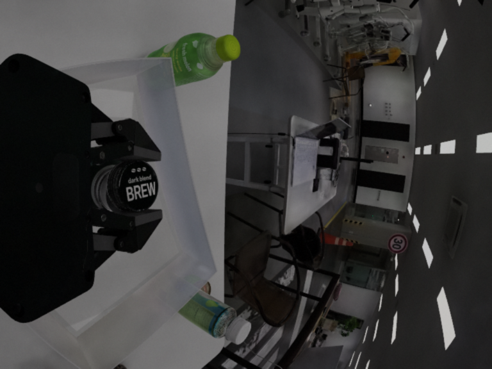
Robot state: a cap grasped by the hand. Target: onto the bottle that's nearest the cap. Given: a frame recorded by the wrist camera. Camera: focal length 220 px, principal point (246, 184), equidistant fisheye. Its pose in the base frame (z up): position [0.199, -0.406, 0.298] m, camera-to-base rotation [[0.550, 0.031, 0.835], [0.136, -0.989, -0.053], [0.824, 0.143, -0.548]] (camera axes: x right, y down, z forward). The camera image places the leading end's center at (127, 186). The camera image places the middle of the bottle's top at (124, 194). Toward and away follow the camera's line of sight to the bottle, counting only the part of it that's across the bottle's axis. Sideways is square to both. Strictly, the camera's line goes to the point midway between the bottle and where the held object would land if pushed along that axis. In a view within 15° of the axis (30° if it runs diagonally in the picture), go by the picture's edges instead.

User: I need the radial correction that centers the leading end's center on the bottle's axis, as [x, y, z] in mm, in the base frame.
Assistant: [2.0, -7.9, 0.0]
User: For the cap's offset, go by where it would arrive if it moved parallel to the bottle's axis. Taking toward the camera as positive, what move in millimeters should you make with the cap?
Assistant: -4.4 mm
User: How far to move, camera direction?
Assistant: 4.4 mm away from the camera.
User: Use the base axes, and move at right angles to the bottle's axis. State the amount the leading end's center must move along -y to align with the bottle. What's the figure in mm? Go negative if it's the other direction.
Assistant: +7.9
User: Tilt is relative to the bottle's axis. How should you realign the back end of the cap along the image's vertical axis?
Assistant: Tilt it down
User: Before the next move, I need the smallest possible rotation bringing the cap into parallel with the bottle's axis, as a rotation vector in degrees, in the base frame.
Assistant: [10, -6, 0]
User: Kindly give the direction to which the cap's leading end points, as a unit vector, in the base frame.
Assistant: [-0.10, -0.17, -0.98]
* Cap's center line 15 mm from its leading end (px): (137, 185)
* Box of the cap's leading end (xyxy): [105, 161, 146, 211]
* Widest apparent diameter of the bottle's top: 42 px
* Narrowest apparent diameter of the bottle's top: 36 px
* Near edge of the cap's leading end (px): (107, 177)
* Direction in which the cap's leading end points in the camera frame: [-0.89, 0.02, 0.46]
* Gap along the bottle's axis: 7.2 mm
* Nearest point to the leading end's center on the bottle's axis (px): (128, 196)
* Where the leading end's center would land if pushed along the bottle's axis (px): (123, 184)
